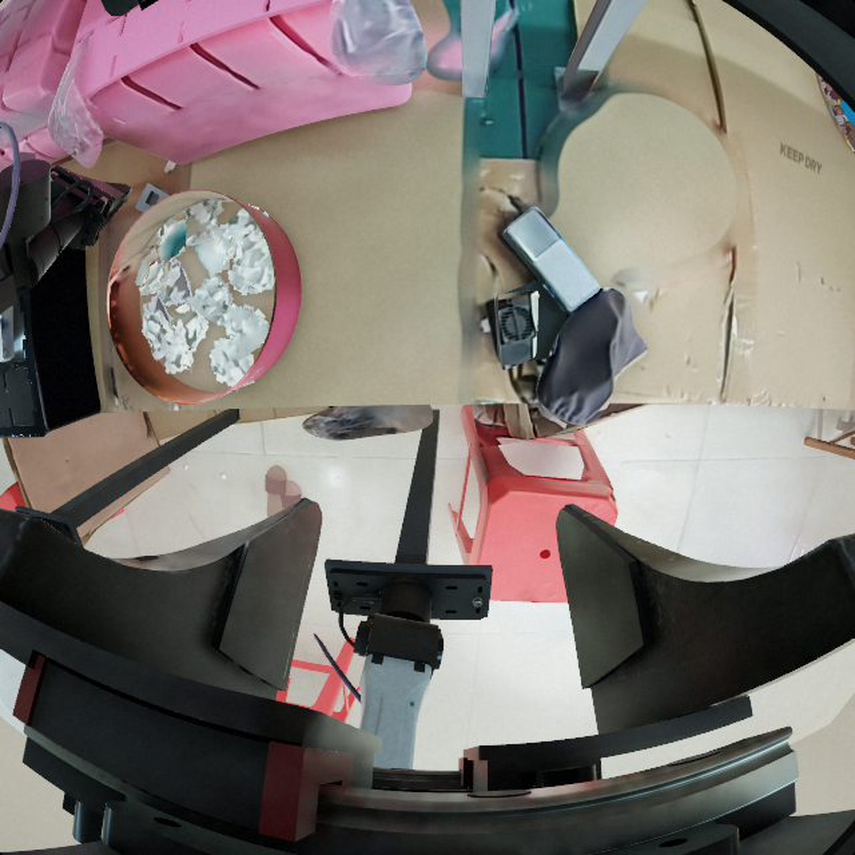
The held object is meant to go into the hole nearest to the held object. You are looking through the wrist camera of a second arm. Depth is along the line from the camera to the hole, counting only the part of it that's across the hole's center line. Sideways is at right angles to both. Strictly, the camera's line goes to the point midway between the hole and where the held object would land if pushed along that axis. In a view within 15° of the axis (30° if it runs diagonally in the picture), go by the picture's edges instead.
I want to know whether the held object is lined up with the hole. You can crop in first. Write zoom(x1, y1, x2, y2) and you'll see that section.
zoom(90, 110, 230, 250)
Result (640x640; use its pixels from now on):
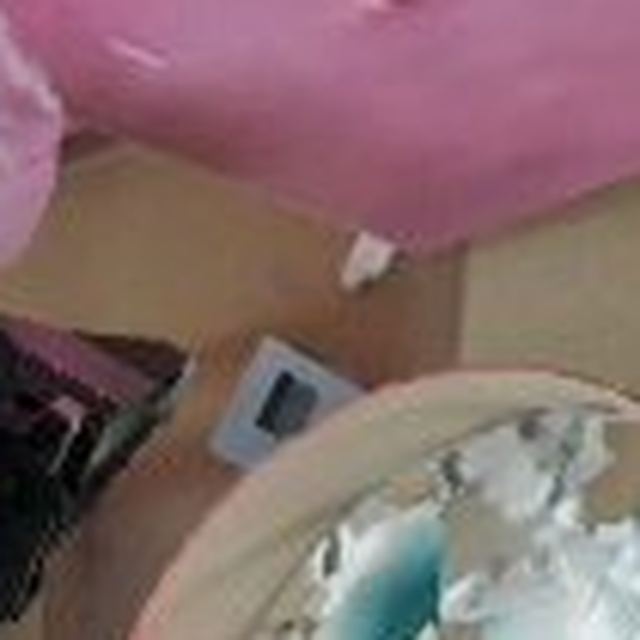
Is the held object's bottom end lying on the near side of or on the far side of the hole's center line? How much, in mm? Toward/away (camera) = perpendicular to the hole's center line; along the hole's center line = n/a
Hard to tell from this view: probably between 6.0 mm to the near side and 7.0 mm to the far side. I'd look again from closer, or from another side.
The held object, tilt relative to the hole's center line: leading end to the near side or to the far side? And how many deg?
Can't tell exactly from this view: somewhere between 9 deg to the near side and 24 deg to the far side. I'd look again from closer, or from another side.
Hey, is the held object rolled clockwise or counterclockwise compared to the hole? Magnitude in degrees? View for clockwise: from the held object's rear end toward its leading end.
Can't tell exactly from this view: somewhere between 27 deg clockwise and 5 deg counterclockwise. A closer look or another angle would help.
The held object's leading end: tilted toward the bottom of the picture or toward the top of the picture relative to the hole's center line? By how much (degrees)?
Can't tell exactly from this view: probably between 12 deg up and 21 deg down. A closer look or another angle would help.
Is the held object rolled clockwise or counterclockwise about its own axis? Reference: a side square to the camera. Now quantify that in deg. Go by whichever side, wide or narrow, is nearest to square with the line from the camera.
Unclear from this view: probably between 20 deg clockwise and 11 deg counterclockwise. I'd look again from closer, or from another side.
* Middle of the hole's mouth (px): [287, 408]
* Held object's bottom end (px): [163, 384]
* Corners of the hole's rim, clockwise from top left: [281, 369], [322, 393], [293, 449], [253, 424]
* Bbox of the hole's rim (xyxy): [253, 369, 322, 449]
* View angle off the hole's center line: 43 deg
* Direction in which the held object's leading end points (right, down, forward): [0.06, -0.30, 0.95]
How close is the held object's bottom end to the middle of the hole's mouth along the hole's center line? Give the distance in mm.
Can't tell exactly from this far: probably 8 to 79 mm. A closer look would settle it.
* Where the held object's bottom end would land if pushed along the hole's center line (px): [279, 413]
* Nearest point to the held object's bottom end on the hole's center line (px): [172, 379]
